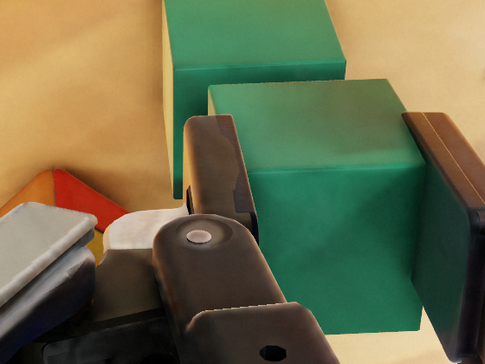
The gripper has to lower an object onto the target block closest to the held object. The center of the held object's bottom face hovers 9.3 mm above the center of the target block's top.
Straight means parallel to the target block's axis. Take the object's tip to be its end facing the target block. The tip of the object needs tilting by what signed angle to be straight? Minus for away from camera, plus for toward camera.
+9°
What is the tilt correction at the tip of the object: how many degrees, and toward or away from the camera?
9° toward the camera
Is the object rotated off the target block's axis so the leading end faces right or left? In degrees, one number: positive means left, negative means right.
+3
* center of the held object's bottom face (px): (293, 159)
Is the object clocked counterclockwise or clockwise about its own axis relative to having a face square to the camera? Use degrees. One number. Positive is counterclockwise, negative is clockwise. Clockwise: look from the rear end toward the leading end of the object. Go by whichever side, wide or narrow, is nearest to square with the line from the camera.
-21
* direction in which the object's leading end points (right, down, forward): [-0.03, -0.47, 0.88]
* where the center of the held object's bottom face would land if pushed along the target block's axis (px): (285, 126)
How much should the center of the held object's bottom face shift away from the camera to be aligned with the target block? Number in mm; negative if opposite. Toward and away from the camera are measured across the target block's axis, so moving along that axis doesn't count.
+0.1
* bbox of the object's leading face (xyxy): [205, 76, 388, 237]
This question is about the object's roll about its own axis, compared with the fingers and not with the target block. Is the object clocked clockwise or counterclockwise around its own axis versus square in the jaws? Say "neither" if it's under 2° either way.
neither
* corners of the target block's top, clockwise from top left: (171, 67), (348, 59), (333, 194), (172, 202)
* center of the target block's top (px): (256, 134)
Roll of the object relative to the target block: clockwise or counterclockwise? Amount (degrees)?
clockwise, 1°
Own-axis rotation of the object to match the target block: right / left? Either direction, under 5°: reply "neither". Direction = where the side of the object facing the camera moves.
neither
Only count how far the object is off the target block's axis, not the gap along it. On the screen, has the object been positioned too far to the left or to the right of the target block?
It has been positioned too far to the right.
